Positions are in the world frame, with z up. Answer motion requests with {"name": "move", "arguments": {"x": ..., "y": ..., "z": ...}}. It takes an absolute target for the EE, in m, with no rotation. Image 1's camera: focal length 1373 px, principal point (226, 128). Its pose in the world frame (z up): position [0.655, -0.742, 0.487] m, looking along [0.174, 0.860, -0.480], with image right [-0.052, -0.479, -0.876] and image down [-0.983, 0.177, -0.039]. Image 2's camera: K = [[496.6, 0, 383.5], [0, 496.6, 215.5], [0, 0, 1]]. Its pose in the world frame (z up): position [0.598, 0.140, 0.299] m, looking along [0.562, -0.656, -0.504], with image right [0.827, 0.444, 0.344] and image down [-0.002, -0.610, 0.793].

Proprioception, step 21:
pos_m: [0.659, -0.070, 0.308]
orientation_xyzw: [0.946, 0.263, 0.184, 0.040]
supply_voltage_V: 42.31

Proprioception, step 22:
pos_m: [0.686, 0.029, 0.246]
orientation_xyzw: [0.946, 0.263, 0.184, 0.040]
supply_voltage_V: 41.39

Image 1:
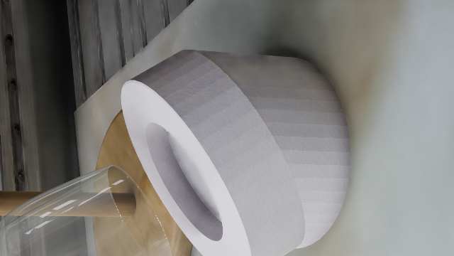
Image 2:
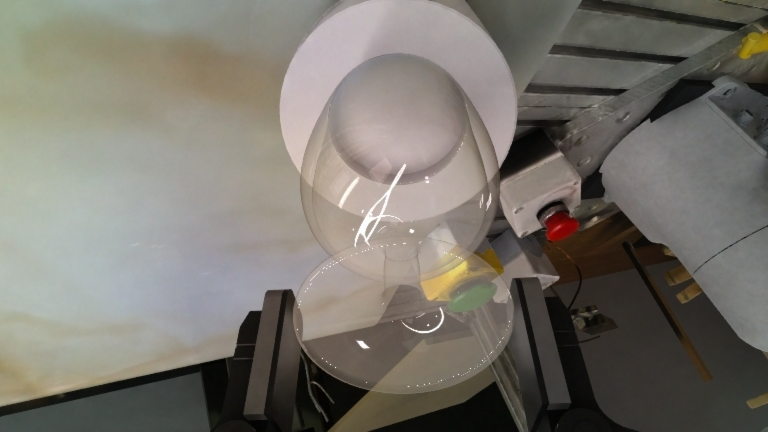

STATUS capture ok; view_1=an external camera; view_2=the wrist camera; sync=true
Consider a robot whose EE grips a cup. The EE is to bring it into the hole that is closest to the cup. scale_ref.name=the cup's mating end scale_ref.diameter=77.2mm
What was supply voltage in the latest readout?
41.39 V
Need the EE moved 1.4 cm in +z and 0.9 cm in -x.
{"name": "move", "arguments": {"x": 0.677, "y": 0.029, "z": 0.260}}
